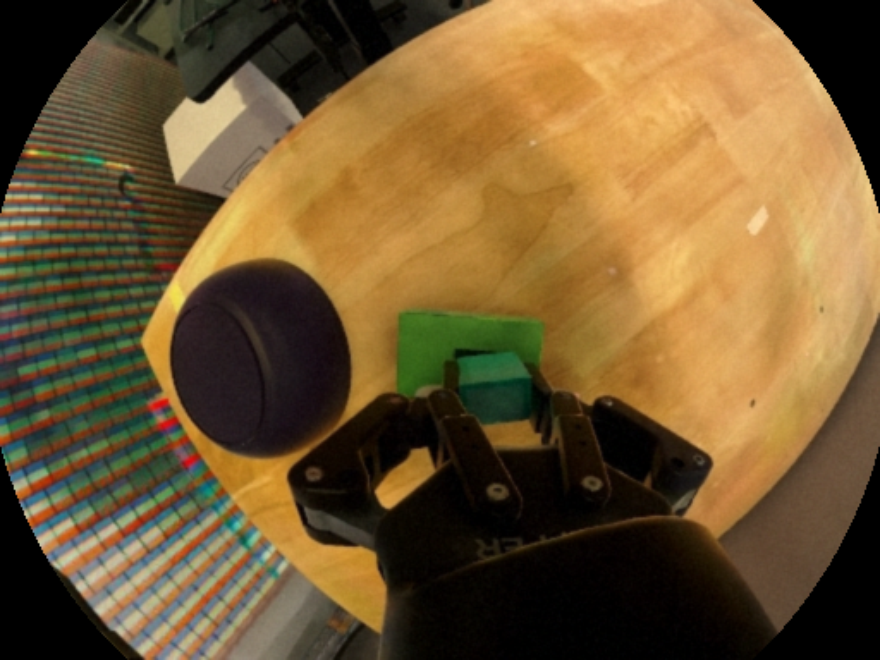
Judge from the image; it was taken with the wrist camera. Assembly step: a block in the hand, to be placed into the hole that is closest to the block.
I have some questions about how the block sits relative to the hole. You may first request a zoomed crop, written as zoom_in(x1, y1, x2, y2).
zoom_in(390, 260, 570, 440)
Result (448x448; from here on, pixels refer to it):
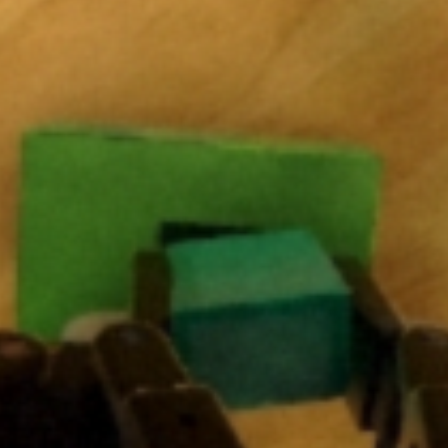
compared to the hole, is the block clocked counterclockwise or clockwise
counterclockwise
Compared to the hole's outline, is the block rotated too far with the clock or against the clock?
against
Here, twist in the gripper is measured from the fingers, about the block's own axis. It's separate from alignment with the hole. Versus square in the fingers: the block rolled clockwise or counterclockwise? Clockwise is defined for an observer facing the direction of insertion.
counterclockwise
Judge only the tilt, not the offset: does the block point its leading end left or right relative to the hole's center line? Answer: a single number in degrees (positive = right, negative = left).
-6
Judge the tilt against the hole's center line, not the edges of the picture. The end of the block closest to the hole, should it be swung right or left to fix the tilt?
It should be swung right.
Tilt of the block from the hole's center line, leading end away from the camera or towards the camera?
towards
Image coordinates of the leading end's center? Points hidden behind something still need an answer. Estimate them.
(241,285)
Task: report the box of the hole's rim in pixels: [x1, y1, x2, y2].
[147, 219, 307, 341]
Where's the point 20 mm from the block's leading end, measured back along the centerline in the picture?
(252,326)
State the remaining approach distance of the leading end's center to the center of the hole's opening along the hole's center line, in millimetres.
Can't tell exactly from this far: probably 0 to 18 mm. A closer look would help.
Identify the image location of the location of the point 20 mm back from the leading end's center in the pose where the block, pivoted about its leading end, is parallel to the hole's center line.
(242,312)
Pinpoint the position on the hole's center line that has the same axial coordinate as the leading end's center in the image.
(226,290)
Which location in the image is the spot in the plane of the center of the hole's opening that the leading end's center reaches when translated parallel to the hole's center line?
(240,277)
